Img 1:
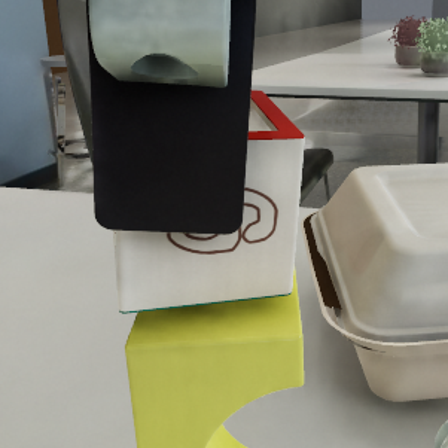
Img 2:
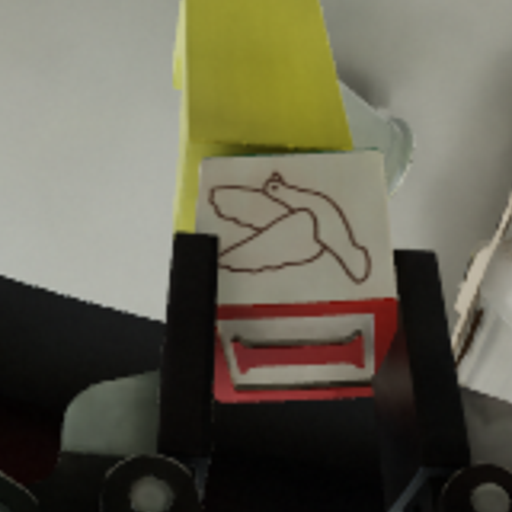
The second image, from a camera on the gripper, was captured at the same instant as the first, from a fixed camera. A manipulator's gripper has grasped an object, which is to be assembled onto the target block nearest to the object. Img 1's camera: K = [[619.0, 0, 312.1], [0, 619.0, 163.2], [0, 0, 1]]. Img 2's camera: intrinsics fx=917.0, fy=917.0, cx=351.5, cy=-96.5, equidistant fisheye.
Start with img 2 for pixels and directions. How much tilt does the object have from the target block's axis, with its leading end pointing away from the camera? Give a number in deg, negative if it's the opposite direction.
-4
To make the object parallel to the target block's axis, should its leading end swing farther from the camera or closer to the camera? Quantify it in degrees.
4° farther
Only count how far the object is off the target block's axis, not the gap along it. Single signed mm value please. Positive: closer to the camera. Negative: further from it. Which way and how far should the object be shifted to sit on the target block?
-3.0
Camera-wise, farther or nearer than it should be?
Nearer
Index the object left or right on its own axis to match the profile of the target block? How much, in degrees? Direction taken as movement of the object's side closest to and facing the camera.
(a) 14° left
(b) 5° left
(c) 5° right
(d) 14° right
d
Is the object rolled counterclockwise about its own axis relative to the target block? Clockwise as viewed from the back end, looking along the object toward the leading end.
Yes
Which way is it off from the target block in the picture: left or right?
Right
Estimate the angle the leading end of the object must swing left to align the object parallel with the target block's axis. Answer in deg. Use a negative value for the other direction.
7
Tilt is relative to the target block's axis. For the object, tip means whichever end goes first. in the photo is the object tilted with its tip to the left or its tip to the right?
right
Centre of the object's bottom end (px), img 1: x=196, y=261
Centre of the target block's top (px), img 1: x=219, y=296
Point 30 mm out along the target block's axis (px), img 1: x=209, y=140
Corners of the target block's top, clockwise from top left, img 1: x=153, y=266, x=295, y=259, x=303, y=334, x=121, y=344
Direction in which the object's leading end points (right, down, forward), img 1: [-0.08, 0.93, 0.35]
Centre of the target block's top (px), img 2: x=260, y=205
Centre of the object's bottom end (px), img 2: x=297, y=210
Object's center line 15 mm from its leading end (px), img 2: x=298, y=279
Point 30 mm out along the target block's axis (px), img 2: x=278, y=338
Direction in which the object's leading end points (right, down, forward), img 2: [-0.05, -0.52, 0.85]
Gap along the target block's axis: 5.1 mm
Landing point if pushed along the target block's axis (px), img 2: x=293, y=189
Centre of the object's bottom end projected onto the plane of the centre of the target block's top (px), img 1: x=198, y=285
